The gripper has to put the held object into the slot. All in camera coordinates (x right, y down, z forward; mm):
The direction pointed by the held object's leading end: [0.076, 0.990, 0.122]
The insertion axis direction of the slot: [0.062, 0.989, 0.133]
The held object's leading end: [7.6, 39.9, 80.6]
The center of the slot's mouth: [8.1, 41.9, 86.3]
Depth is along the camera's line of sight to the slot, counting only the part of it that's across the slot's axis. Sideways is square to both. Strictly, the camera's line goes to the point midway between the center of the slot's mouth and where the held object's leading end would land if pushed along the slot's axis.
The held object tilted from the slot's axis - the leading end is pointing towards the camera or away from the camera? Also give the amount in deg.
Towards, 1°
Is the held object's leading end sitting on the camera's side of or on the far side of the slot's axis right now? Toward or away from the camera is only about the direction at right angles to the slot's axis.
Camera's side
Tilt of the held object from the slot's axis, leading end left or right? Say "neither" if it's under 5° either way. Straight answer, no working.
neither
